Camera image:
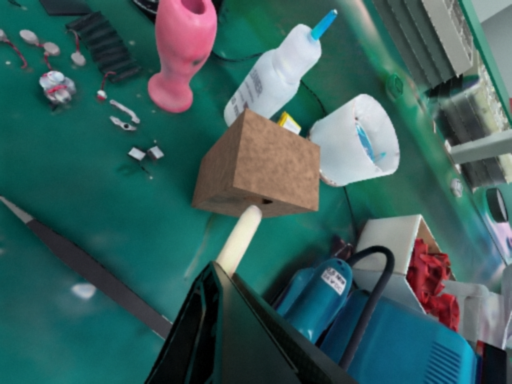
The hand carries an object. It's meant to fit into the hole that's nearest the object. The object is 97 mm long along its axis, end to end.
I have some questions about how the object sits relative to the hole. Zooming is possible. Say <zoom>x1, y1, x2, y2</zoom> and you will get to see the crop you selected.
<zoom>180, 180, 290, 290</zoom>
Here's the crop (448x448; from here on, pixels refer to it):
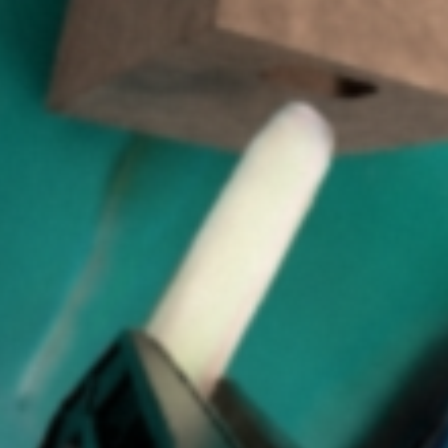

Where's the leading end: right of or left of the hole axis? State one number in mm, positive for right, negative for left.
-0.4

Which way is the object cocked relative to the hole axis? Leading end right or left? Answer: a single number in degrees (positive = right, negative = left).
21.3

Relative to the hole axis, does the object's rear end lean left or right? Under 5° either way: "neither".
left

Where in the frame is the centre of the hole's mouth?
[319, 82]

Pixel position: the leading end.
[312, 112]

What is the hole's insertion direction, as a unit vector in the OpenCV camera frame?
[0.12, -0.95, 0.29]

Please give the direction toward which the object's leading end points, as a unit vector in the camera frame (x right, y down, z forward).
[0.47, -0.81, 0.34]

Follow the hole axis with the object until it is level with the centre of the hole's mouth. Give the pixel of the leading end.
[315, 82]

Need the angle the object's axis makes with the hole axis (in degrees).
21.8°
